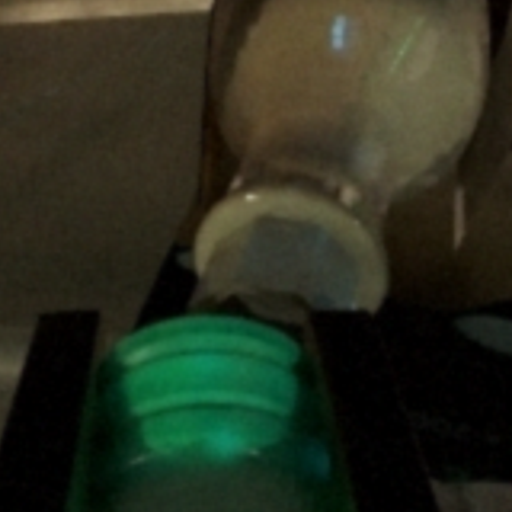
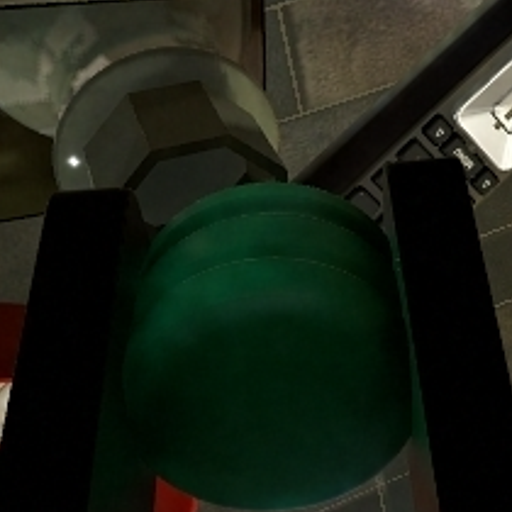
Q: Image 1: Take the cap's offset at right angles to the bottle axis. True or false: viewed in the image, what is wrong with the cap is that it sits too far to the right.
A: False

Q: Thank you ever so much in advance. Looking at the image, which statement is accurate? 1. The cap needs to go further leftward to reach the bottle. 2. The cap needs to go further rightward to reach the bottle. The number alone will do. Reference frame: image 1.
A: 2

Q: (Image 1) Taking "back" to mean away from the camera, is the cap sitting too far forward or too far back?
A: too far forward

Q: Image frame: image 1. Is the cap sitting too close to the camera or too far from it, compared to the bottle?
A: Too close

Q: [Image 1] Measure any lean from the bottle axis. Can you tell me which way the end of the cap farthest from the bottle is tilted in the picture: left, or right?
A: Right
